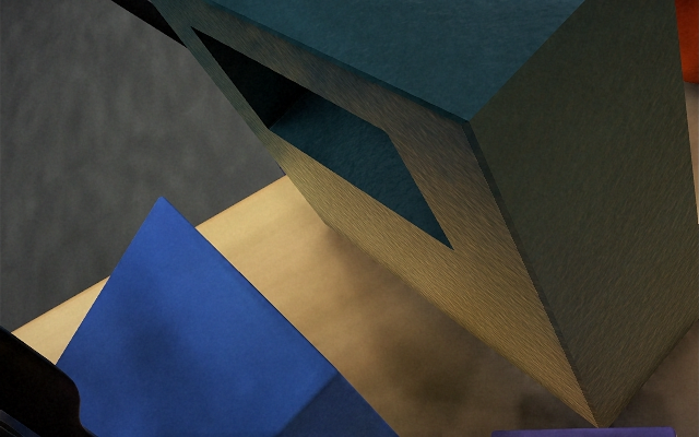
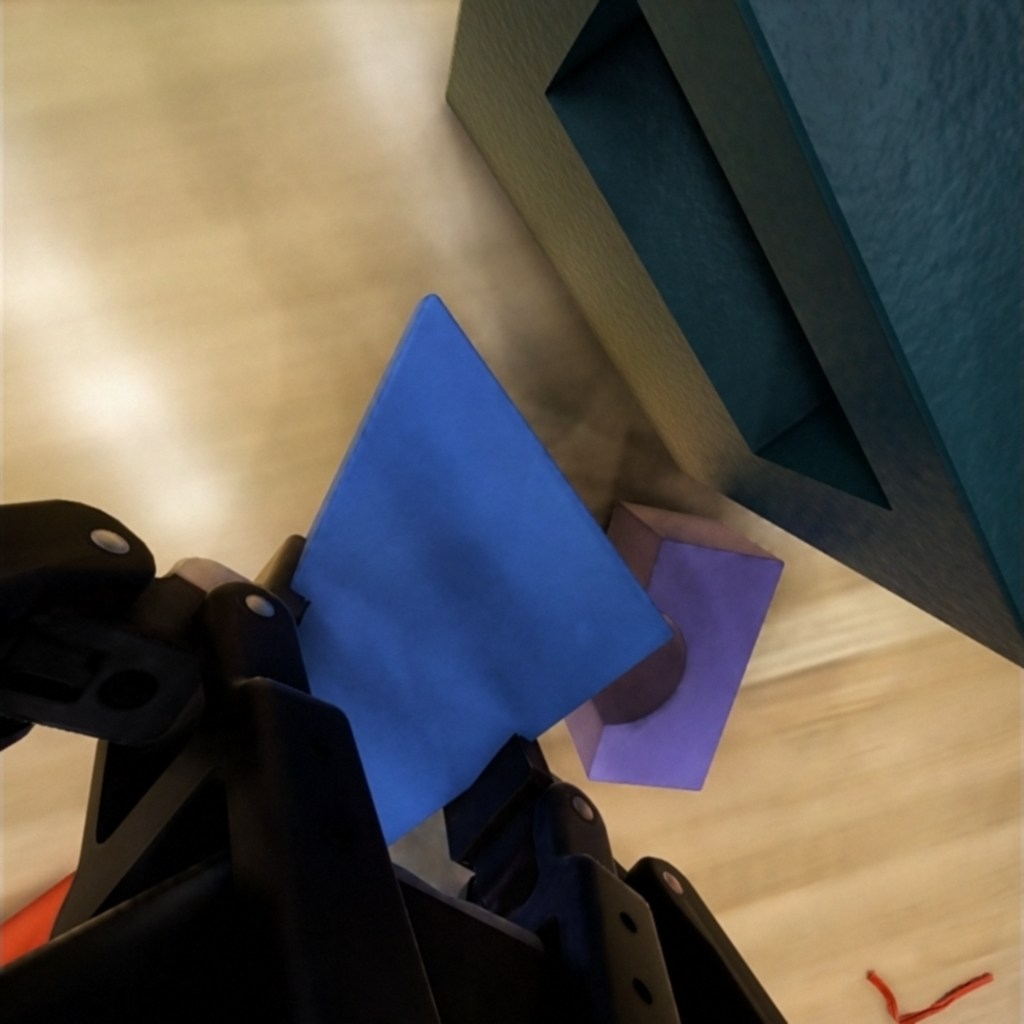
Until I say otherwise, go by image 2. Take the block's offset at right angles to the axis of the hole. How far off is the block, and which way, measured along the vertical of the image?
6.6 mm toward the bottom

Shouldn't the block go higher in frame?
Yes

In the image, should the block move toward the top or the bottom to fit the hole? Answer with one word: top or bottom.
top

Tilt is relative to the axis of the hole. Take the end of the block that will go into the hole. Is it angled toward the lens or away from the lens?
Away from the lens

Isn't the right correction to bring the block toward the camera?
Yes

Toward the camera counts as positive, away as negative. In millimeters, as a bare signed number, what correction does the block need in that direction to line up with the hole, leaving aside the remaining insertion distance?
22.3

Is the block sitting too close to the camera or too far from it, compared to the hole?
Too far
